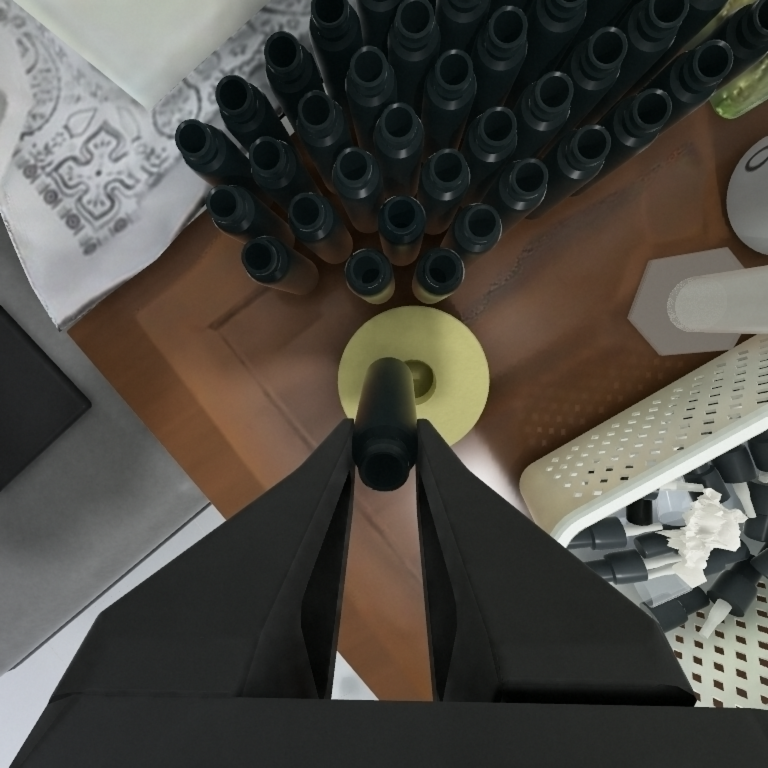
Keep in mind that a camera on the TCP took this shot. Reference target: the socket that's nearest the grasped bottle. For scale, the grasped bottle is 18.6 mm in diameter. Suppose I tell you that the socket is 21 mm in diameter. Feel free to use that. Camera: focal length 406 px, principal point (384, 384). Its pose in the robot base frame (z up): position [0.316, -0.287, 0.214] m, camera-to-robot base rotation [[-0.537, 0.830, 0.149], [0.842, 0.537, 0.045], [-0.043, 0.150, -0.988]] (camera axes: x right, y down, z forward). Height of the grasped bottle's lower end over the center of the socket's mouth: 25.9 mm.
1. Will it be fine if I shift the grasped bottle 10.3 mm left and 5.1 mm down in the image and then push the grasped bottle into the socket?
No. That move goes the wrong way. Tilt the grasped bottle's rear end 13° up in the image, pivoting on its leading end. Move the grasped bottle 10.3 mm right and 5.1 mm down in the image. Then push it straight in.
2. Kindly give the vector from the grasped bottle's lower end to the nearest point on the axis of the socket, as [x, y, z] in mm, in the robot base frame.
[-1.2, 11.4, 0.0]
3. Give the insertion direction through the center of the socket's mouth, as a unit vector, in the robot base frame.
[0.00, 0.00, -1.00]
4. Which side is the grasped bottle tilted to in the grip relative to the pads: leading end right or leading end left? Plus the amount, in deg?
1° right
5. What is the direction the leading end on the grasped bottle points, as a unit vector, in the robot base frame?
[-0.18, -0.13, -0.98]
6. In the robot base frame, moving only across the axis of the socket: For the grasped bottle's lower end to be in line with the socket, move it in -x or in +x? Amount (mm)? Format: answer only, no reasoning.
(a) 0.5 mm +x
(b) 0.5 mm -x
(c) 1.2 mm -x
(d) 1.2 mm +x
c
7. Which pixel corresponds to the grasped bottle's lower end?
(388, 379)
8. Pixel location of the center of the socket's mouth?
(413, 382)
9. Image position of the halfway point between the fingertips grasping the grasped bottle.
(385, 435)
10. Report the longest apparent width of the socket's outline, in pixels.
47
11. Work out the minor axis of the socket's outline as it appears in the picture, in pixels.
46
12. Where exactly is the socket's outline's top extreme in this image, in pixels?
(413, 359)
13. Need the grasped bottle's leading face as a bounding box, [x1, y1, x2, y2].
[364, 356, 412, 401]
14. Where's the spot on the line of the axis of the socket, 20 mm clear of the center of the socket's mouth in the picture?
(414, 390)
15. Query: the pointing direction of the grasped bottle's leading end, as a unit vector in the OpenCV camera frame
[0.03, -0.36, 0.93]
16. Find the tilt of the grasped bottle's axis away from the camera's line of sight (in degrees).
21
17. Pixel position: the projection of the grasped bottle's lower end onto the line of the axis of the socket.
(414, 392)
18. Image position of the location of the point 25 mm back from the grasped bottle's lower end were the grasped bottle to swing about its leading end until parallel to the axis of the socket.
(386, 390)
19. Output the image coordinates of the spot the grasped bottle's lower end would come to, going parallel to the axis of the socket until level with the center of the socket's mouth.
(390, 371)
